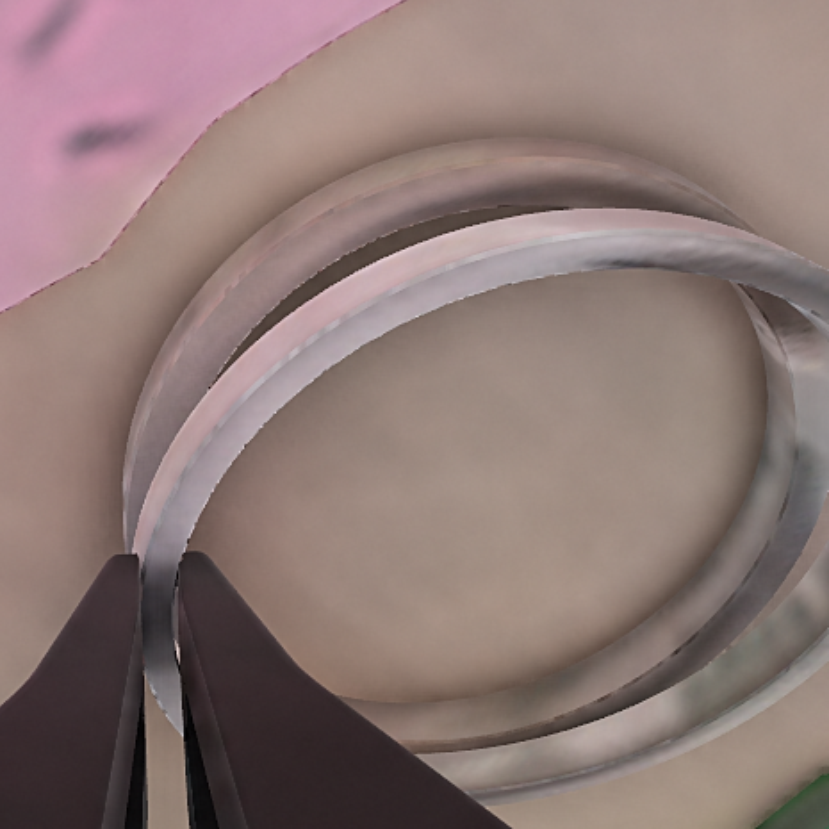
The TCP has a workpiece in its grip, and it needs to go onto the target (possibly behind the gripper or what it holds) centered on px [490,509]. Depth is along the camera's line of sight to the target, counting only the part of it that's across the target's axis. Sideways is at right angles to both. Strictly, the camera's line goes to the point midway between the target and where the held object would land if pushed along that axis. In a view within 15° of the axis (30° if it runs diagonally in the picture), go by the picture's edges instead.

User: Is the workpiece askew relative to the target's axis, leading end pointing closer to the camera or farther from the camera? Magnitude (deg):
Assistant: Closer, 5°
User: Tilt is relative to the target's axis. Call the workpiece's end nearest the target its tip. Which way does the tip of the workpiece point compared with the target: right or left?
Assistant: Right
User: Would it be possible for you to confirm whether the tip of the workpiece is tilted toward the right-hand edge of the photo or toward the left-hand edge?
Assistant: It is tilted toward the right-hand edge.
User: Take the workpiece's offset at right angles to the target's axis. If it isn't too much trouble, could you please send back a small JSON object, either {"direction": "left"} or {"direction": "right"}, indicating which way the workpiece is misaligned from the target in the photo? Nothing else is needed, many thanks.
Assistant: {"direction": "left"}
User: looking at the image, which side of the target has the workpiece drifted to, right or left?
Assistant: left
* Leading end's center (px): (502, 545)
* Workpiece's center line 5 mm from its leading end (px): (518, 577)
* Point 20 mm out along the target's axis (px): (571, 619)
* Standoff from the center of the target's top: 7.0 mm
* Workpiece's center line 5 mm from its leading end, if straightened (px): (521, 572)
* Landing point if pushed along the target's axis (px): (477, 510)
